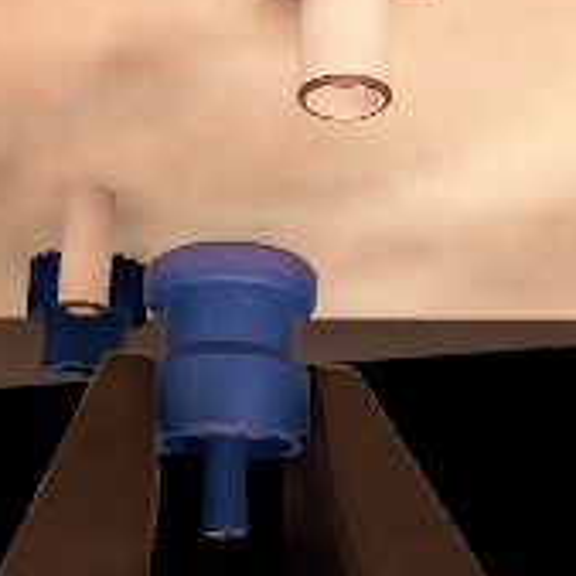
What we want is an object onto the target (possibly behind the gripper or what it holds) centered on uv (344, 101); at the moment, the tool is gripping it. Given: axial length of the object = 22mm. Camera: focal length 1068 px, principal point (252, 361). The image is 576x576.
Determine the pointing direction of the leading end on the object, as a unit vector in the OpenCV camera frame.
[0.02, -0.96, 0.27]
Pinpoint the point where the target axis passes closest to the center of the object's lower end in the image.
(341, 282)
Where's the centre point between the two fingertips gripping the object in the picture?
(235, 375)
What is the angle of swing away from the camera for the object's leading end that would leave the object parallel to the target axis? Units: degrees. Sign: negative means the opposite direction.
-3
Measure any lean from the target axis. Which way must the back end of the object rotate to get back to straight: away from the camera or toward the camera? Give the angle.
Away from the camera, 3°
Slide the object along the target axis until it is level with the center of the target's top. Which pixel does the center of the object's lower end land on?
(239, 87)
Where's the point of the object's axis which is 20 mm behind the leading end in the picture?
(224, 511)
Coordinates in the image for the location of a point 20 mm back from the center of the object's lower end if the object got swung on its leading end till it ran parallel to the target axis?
(221, 513)
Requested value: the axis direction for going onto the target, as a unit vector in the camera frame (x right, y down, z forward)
[0.04, -0.98, 0.21]
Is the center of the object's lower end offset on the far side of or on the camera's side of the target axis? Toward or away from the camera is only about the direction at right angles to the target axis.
Camera's side
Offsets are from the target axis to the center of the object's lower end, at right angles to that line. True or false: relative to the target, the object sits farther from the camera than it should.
False
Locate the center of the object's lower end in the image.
(231, 271)
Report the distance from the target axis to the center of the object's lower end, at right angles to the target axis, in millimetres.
9.5 mm
